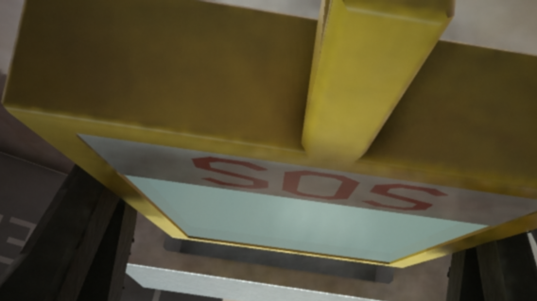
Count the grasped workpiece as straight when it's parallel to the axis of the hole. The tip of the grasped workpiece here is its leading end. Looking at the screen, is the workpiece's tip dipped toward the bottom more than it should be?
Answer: No
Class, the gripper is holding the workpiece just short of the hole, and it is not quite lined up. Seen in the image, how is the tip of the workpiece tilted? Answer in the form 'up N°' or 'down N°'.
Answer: up 6°
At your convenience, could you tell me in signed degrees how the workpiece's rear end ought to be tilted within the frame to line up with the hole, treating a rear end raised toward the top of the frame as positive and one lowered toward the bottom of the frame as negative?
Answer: +6°
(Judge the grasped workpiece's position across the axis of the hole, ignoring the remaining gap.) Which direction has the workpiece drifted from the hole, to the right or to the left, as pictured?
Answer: It has drifted to the right.
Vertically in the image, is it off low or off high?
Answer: High
